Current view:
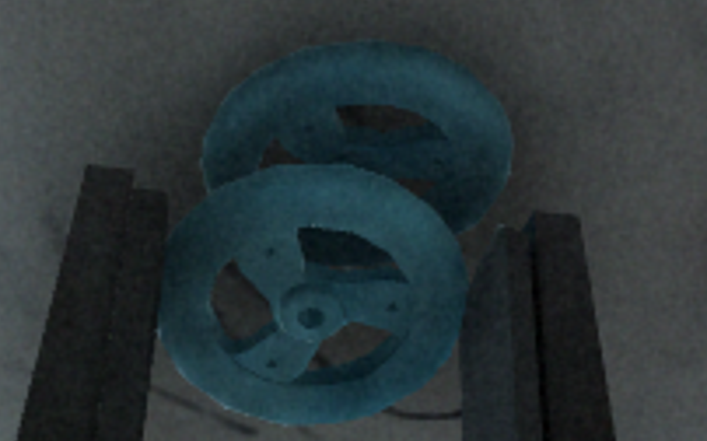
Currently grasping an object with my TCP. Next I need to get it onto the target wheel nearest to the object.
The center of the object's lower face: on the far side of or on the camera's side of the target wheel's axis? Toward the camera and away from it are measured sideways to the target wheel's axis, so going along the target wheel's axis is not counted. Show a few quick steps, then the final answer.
Leading end at [309, 286], target wheel at [359, 183]
Gap along the axis ≈ 6.6 mm
Pushed straight on, it lands at [307, 234]
Its miss has a component of 47.4 px away from the camera
Scale that way ≈ 6.41 px/mm
Offset = 47.4 / 6.41 = 7.4 mm
Answer: far side
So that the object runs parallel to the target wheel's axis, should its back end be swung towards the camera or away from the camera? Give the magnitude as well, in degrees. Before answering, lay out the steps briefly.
Leading end at [309, 286]
10 mm back along its center line: [312, 353]
If it were straight, that would be at [313, 373]
The difference has a component of 16.5 px towards the camera
At about 5.85 px/mm, that's 16.5 / 5.85 = 2.8 mm
Its back end leans asin(2.8 / 10) = 16° that way, so its leading end points away from the camera
Answer: 16° away
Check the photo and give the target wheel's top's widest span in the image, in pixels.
304
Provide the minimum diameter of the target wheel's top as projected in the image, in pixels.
203
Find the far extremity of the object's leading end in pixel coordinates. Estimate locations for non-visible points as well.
[319, 398]
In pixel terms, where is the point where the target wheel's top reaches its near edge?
[355, 69]
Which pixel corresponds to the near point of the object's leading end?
[298, 155]
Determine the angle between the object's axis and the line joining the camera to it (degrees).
38
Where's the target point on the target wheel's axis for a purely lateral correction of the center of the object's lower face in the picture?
[363, 236]
